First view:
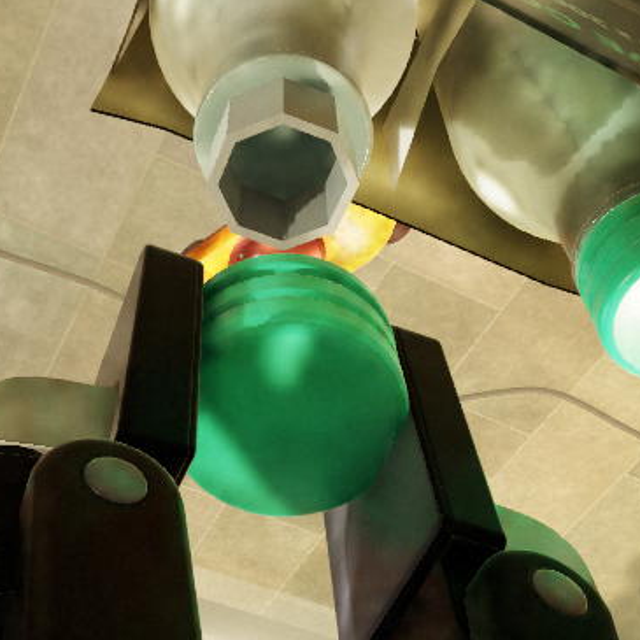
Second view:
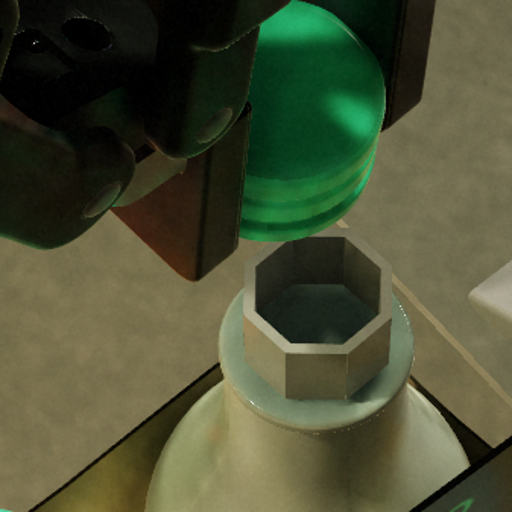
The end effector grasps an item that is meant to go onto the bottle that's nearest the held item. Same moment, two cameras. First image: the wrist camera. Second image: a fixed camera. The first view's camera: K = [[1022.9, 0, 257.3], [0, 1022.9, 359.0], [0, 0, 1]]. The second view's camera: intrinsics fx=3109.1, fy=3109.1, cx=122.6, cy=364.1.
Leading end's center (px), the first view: [282, 351]
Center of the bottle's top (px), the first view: [282, 184]
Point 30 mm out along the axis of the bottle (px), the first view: [282, 312]
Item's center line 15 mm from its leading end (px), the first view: [288, 424]
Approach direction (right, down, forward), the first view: [0.02, -0.61, 0.80]
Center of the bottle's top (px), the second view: [318, 289]
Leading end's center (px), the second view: [267, 150]
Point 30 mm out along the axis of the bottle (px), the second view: [321, 159]
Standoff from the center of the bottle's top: 27.8 mm
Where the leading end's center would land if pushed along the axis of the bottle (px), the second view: [268, 270]
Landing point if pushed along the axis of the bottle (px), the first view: [282, 230]
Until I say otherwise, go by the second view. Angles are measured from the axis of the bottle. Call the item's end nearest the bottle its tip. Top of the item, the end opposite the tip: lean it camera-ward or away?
Away
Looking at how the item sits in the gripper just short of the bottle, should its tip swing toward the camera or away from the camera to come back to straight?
Its tip should swing 5° toward the camera.
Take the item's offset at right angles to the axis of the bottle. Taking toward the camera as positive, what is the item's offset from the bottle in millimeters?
-2.8 mm
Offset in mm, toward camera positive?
-2.8 mm
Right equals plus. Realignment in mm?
6.4 mm
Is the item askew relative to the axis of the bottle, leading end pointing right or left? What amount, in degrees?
Left, 5°
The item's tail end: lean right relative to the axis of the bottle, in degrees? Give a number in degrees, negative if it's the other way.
5
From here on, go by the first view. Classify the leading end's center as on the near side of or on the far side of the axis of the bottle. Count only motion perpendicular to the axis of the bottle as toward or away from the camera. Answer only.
Far side
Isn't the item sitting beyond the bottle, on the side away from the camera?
Yes
